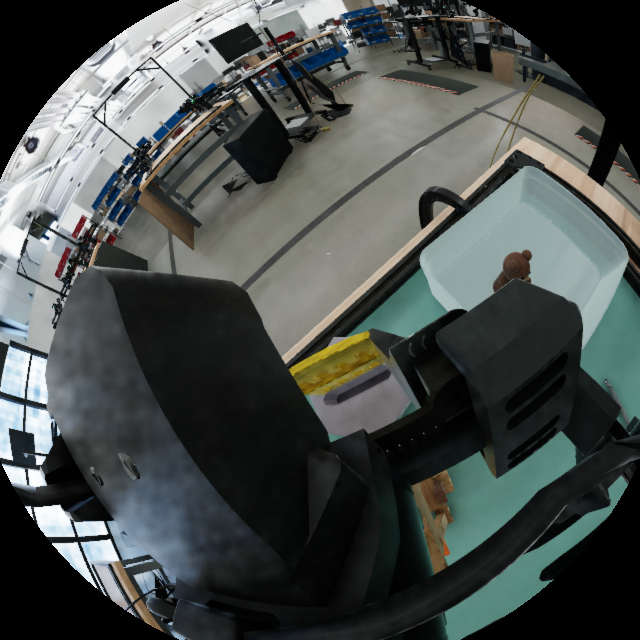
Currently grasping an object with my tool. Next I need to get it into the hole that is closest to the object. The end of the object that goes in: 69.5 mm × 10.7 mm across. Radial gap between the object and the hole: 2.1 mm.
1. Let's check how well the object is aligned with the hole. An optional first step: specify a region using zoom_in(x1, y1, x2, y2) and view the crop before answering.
zoom_in(270, 310, 440, 480)
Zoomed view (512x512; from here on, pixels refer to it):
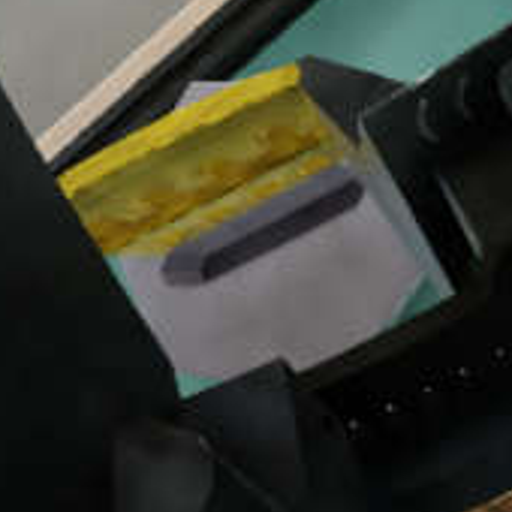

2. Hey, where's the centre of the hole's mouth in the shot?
[260, 230]

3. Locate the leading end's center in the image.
[252, 200]

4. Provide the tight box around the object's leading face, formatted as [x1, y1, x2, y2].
[153, 138, 357, 256]

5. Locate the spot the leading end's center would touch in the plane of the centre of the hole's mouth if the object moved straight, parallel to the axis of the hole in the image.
[266, 205]

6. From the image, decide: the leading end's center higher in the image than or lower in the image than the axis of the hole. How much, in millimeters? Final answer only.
8.3 mm higher

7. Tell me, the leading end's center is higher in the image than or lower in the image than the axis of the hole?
higher

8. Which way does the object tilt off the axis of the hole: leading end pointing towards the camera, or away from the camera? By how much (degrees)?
1° away

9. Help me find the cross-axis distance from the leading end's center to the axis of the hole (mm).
8.3

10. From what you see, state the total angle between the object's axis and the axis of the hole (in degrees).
1
